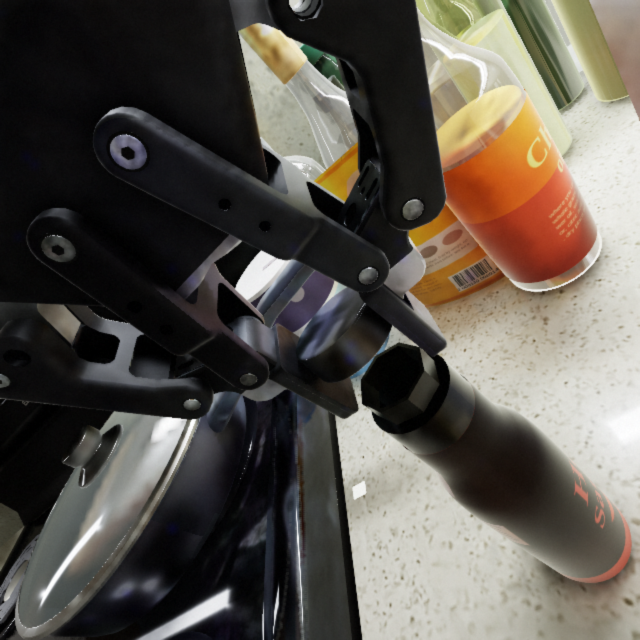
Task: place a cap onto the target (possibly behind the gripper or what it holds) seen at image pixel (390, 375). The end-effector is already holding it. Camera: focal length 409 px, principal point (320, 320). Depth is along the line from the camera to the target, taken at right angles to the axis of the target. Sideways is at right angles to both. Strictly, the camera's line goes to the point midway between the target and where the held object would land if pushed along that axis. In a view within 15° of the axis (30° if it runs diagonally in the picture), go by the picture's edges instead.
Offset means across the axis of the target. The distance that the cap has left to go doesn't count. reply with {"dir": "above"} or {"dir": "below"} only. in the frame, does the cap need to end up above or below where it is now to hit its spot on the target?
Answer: {"dir": "below"}
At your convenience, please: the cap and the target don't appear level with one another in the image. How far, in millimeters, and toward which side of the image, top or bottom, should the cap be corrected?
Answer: Toward the bottom, 0.9 mm
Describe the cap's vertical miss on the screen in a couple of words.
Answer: Too far up
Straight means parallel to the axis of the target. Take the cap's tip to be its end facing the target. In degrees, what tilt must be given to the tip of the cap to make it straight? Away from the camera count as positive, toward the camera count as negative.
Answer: +8.5°
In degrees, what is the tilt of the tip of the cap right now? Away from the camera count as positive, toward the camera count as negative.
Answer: -8.5°
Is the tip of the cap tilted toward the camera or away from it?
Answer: toward
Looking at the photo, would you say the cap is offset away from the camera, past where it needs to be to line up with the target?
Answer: Yes
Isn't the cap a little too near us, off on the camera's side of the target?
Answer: No
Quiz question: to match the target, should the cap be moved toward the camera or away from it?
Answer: Toward it
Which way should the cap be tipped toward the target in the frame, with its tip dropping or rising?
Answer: rising
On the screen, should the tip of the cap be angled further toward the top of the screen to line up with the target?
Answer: Yes
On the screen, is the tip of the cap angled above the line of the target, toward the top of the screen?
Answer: No
